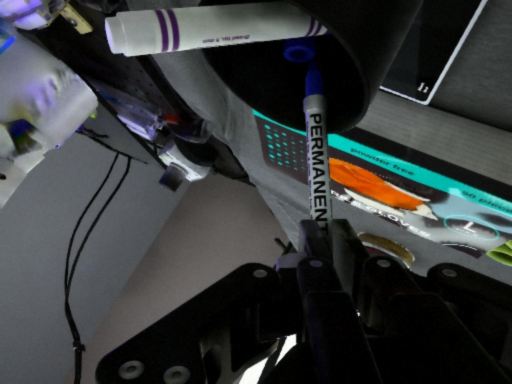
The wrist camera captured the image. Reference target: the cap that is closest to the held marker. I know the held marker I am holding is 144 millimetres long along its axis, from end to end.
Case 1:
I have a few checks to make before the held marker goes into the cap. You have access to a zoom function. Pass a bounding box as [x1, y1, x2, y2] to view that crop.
[260, 10, 370, 120]
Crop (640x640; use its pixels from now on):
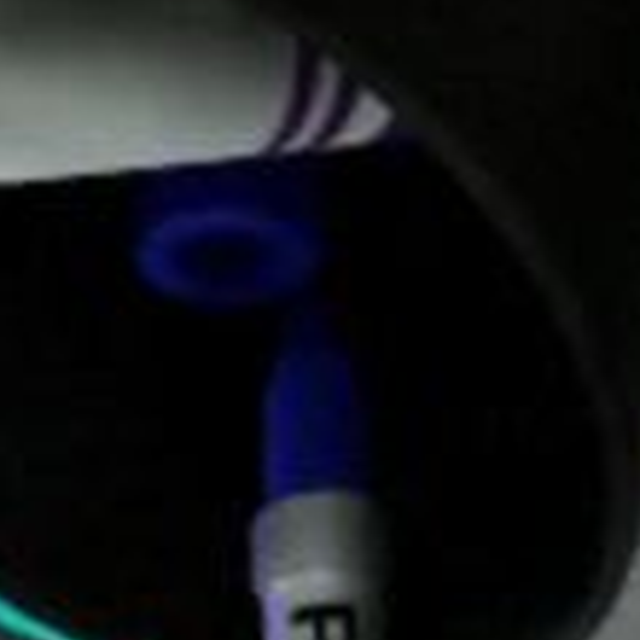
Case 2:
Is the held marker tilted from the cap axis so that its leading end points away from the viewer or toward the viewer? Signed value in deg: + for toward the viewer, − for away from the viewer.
-6
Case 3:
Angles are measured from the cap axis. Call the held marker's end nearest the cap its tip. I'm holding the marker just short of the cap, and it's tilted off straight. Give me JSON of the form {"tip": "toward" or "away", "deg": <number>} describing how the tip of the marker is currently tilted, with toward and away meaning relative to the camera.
{"tip": "away", "deg": 6}
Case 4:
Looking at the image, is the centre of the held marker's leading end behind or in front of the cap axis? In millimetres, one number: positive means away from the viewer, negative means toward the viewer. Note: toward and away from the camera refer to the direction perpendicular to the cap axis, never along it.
-1
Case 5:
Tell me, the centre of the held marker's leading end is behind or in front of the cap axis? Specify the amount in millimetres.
in front, 1 mm
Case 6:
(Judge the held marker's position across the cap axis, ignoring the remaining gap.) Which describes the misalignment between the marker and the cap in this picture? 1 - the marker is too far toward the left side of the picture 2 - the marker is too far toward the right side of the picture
2
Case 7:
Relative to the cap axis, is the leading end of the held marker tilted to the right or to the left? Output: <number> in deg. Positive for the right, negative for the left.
-5
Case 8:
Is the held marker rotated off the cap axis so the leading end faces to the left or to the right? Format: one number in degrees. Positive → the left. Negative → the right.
+5
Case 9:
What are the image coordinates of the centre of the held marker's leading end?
(307, 292)
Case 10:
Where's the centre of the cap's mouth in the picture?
(224, 261)
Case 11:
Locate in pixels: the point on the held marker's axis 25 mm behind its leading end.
(321, 548)
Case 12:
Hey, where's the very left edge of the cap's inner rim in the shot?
(169, 260)
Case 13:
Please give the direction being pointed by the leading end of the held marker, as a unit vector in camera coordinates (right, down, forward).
[0.00, -0.96, 0.29]
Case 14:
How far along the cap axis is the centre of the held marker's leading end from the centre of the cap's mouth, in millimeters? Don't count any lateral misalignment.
3 mm
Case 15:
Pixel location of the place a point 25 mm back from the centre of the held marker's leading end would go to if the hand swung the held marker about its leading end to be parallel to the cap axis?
(292, 563)
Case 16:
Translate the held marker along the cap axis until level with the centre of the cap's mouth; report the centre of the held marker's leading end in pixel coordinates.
(309, 256)
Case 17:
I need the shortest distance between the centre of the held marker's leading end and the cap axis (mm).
7 mm
